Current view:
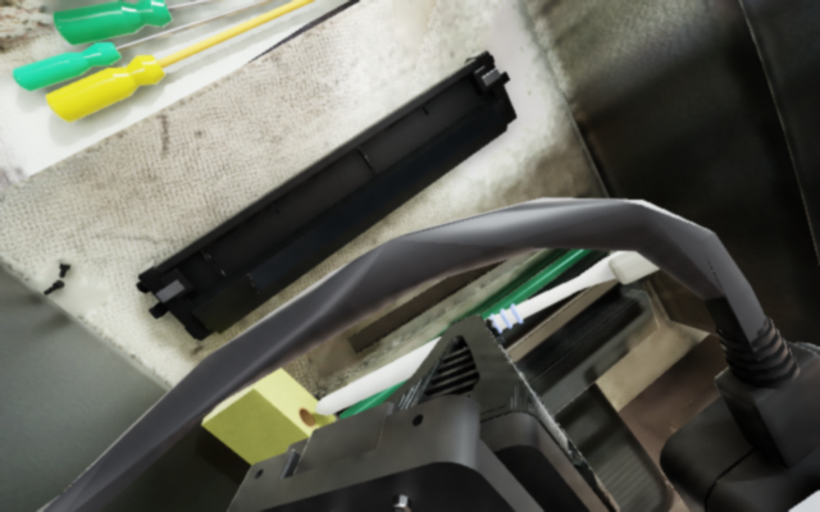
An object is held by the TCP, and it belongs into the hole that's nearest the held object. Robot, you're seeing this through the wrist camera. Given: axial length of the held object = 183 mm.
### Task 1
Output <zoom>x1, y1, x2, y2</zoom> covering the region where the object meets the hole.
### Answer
<zoom>280, 350, 410, 480</zoom>
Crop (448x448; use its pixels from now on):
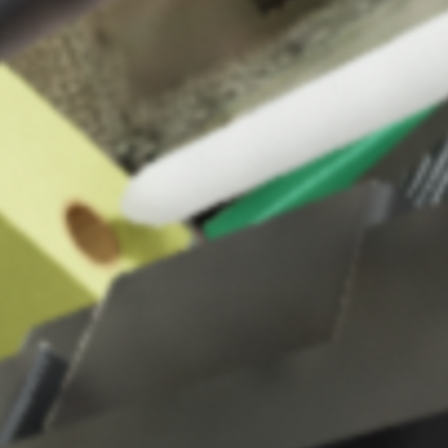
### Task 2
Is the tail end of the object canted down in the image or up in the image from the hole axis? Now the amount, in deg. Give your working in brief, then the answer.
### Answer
Leading end at (127, 210)
50 mm back along its center line: (385, 86)
If it were straight, that would be at (372, 62)
The difference has a component of 27.8 px down in the image
At about 7.3 px/mm, that's 27.8 / 7.3 = 3.8 mm
Its tail end leans asin(3.8 / 50) = 4° that way, so its leading end points up in the image
=> 4 degrees down
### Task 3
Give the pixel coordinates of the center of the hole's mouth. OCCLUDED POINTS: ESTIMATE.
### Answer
(90, 233)
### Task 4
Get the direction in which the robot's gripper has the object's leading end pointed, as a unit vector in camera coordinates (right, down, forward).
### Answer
[-0.80, 0.49, 0.34]
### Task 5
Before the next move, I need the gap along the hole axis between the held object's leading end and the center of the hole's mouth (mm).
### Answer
6.9
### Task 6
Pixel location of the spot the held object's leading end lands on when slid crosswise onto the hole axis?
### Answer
(121, 215)
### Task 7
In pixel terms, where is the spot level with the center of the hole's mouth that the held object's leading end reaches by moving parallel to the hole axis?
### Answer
(97, 229)
